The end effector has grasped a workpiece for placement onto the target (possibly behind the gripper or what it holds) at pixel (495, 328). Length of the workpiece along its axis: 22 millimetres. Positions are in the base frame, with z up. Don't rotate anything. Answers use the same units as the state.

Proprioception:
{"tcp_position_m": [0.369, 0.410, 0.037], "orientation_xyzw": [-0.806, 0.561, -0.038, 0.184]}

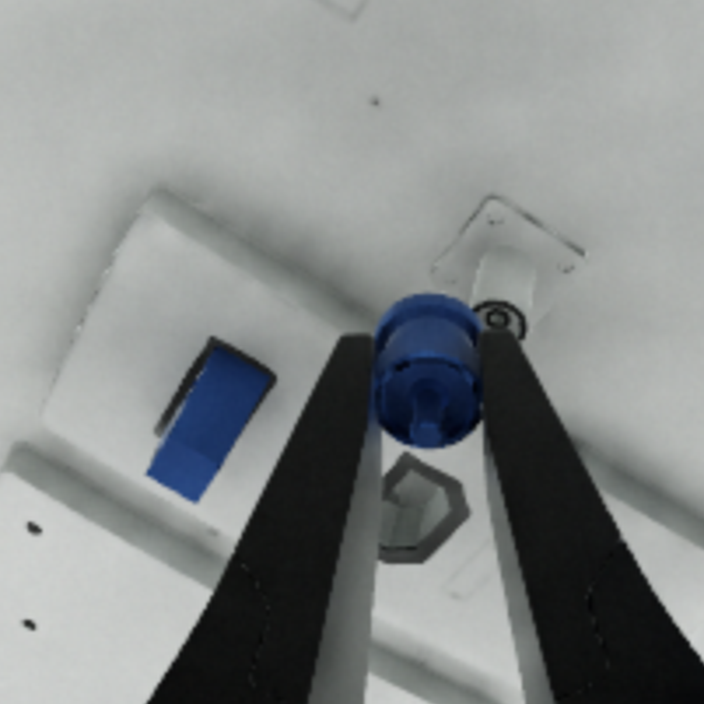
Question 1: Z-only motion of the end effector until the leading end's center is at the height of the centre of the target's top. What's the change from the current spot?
[0.000, 0.000, -0.006]
